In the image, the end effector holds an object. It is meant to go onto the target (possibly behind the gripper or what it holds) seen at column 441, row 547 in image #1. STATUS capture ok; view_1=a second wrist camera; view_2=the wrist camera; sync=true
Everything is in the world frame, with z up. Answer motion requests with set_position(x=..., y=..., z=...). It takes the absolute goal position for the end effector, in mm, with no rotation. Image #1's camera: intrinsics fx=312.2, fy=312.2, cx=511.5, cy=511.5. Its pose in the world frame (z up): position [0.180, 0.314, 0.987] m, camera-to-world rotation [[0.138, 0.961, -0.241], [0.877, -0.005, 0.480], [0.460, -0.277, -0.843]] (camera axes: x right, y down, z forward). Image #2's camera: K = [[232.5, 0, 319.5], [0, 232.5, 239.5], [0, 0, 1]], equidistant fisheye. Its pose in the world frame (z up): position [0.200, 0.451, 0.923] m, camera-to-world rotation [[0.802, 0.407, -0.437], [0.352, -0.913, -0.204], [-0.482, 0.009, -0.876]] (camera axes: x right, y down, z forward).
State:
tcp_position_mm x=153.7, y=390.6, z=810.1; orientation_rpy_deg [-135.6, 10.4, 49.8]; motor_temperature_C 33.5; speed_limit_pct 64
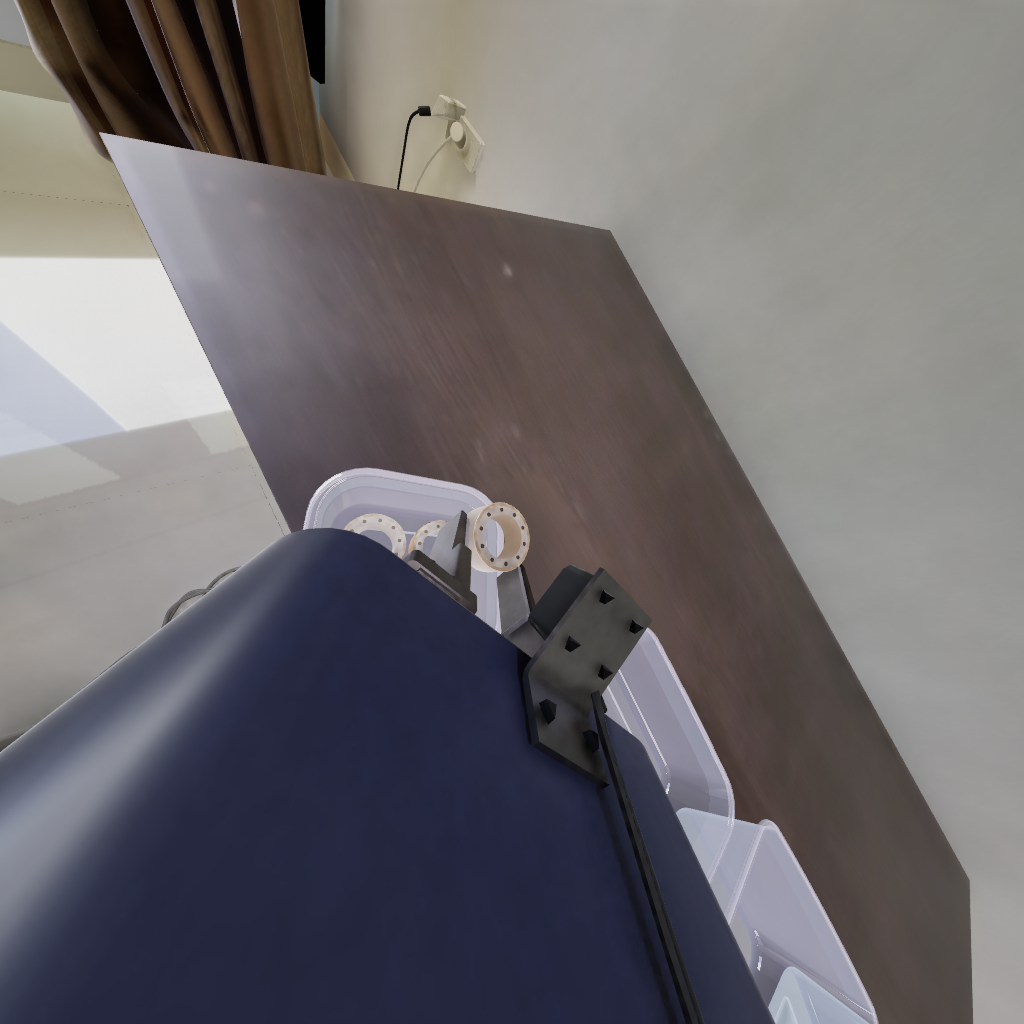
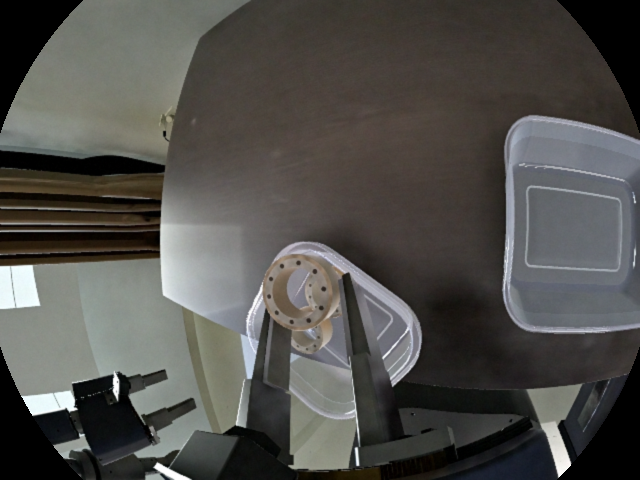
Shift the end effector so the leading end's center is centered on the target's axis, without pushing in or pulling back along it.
set_position(x=149.7, y=374.1, z=810.1)

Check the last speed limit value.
64%

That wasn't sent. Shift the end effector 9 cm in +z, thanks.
set_position(x=153.7, y=390.6, z=900.1)
